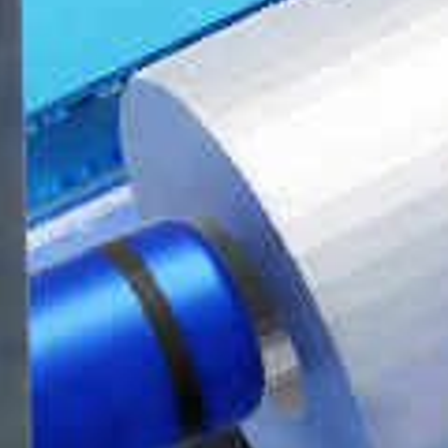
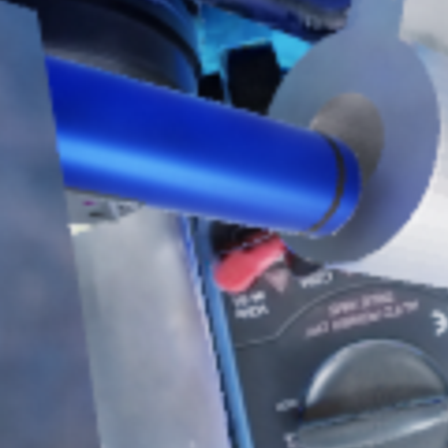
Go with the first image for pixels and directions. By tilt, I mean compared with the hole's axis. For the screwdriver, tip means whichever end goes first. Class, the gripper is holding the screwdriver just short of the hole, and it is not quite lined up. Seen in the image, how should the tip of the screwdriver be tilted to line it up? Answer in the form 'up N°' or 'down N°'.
up 4°
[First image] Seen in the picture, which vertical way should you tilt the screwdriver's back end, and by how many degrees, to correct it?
Down, 4°
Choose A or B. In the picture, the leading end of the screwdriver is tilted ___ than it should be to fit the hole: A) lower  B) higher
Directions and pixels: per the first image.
A
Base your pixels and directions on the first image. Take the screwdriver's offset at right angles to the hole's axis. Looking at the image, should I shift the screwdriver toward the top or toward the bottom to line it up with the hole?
Shift it toward the bottom of the image.
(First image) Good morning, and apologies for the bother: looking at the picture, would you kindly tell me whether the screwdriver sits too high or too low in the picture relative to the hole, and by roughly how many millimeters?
Too high, by 1 mm
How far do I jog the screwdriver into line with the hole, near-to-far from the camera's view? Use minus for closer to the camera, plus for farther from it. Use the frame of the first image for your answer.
+8 mm
